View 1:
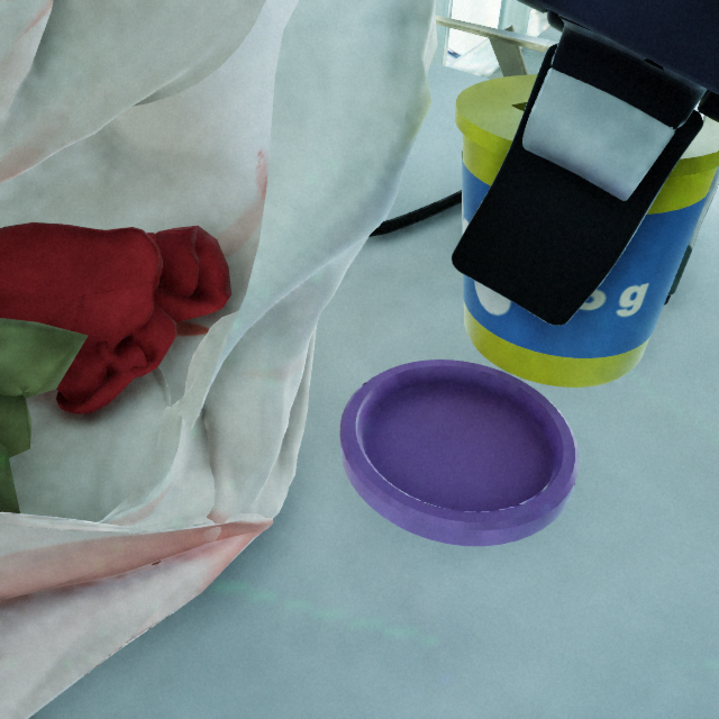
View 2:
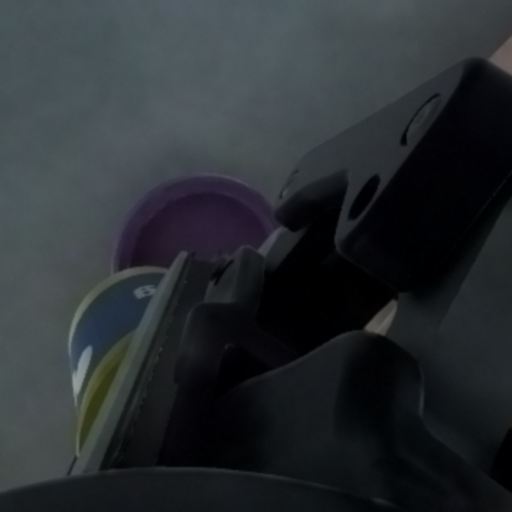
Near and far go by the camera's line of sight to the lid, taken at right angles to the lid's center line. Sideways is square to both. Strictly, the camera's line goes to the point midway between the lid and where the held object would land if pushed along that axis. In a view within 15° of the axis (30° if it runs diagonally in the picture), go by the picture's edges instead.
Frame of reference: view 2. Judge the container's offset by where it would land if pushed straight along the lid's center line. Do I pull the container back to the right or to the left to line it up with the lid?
right
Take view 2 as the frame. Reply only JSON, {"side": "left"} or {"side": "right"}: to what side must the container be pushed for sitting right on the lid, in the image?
{"side": "right"}
